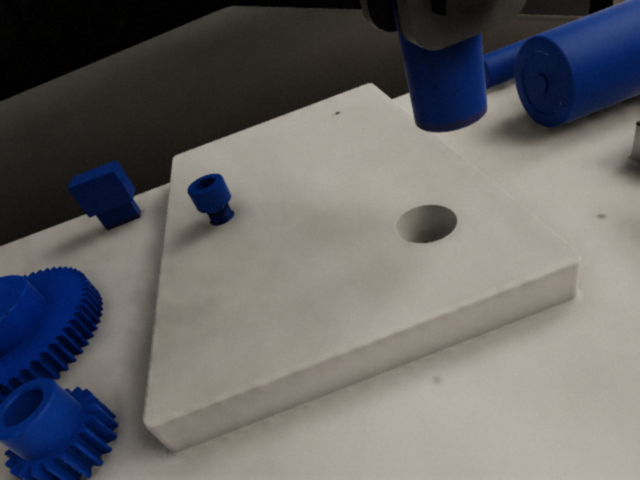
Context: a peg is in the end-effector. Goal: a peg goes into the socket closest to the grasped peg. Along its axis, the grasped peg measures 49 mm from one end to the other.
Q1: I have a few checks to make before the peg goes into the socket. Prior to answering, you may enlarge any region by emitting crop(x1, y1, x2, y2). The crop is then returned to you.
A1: crop(290, 0, 610, 320)
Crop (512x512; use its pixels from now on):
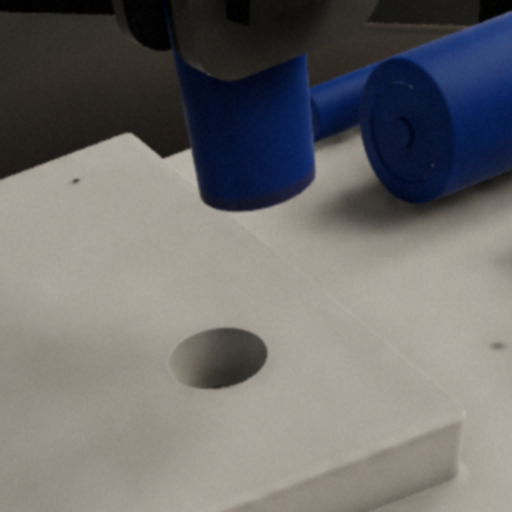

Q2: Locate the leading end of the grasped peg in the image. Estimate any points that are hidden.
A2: [256, 185]

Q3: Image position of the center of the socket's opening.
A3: [216, 356]

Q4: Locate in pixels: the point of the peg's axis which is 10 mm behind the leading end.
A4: [247, 118]

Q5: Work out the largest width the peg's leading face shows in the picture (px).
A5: 118

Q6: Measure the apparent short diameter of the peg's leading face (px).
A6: 48

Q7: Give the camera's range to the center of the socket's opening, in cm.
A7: 12.5 cm

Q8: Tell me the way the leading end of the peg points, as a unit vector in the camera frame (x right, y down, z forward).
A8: [0.30, 0.75, 0.58]

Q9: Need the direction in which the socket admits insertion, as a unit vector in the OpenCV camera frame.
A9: [0.28, 0.75, 0.60]

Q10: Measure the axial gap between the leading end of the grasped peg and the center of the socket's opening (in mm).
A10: 30.1

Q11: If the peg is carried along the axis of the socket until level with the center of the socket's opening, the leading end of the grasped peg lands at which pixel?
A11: [273, 348]

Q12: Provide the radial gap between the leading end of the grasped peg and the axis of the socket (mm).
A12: 9.6
